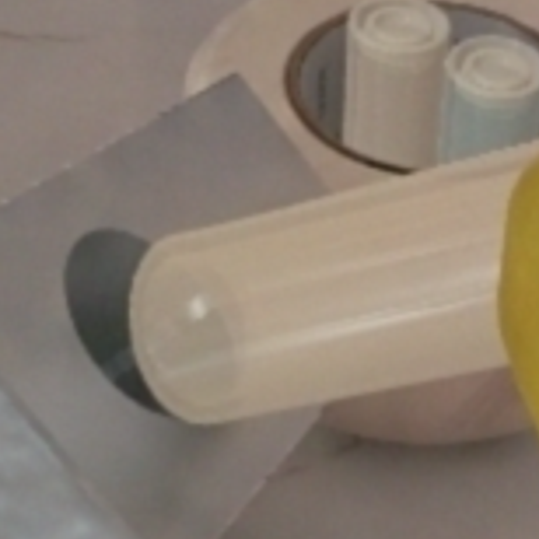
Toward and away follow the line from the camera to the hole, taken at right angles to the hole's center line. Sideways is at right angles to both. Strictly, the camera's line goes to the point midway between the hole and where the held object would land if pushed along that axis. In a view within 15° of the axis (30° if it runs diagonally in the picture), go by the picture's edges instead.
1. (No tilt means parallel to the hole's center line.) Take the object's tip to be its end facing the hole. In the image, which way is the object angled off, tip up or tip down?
Tip up
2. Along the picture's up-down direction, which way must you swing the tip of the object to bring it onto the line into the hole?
Downward
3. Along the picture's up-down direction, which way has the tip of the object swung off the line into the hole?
Upward
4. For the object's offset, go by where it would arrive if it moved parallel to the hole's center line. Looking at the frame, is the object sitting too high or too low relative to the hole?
Too low
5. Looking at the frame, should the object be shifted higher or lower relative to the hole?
Higher
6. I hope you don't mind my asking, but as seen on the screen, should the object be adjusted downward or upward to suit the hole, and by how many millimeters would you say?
Upward, 2.4 mm
